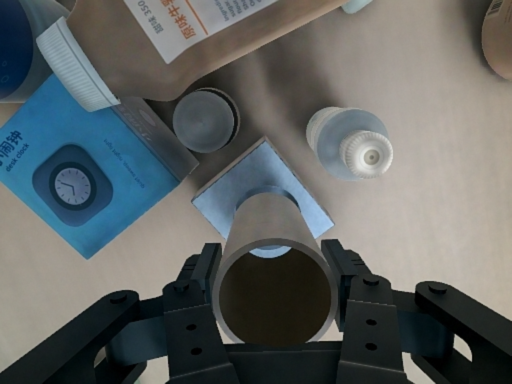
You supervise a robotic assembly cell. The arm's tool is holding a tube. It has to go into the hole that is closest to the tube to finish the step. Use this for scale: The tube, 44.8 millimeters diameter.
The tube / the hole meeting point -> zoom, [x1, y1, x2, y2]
[130, 150, 360, 380]
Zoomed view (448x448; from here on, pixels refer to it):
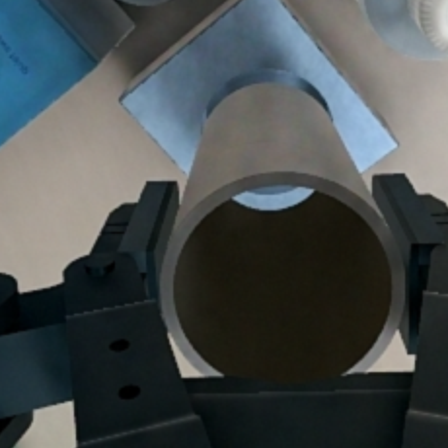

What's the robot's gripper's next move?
Tilt the tube's rear end 6° farther from the camera, pivoting on its leading end. Shift the tube 1 mm closer to the camera. Then guide it straight in.
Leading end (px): (269, 151)
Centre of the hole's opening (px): (267, 133)
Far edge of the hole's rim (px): (270, 194)
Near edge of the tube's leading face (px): (265, 82)
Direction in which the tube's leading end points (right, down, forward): [0.01, -0.16, 0.99]
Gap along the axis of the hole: 15 mm
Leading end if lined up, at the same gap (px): (268, 148)
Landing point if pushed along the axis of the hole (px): (268, 135)
